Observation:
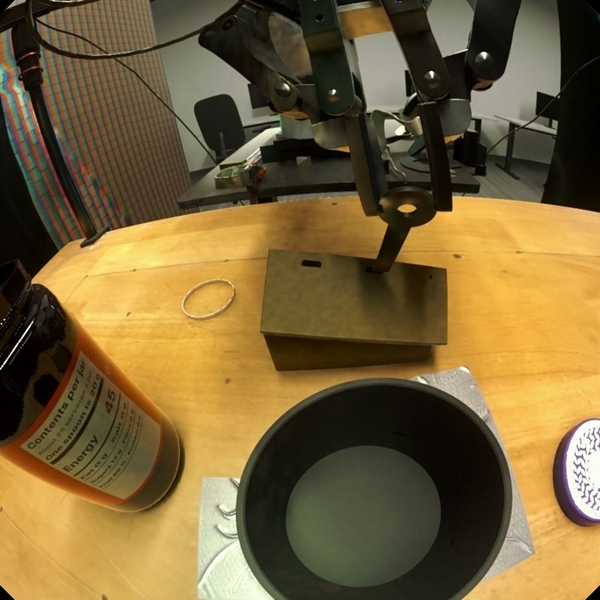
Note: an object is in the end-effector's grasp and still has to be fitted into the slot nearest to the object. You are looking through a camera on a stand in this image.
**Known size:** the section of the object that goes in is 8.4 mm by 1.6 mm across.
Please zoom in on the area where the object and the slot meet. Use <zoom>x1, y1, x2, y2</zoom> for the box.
<zoom>330, 200, 430, 300</zoom>
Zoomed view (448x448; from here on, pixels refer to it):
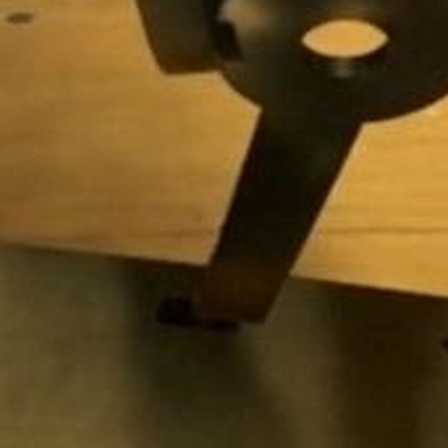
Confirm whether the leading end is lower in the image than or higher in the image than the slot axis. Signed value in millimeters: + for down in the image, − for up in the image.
2.3
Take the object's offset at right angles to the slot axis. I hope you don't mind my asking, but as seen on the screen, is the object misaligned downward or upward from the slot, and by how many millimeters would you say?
Downward, 2.3 mm
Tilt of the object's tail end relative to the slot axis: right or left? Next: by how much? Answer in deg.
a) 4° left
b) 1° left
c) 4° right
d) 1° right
a
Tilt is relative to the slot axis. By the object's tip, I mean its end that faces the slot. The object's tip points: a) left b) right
b
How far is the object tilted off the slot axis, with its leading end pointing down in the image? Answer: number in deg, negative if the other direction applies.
12
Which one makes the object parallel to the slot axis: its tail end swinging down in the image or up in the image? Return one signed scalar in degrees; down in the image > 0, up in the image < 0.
12
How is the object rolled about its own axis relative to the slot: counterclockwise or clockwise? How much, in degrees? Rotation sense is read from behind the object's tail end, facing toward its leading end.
6° clockwise
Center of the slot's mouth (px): [199, 314]
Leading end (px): [227, 315]
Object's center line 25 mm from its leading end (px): [282, 190]
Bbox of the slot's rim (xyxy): [156, 297, 240, 332]
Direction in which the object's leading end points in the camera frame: [0.04, 0.37, 0.93]
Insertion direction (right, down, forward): [-0.04, 0.17, 0.98]
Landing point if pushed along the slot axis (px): [206, 333]
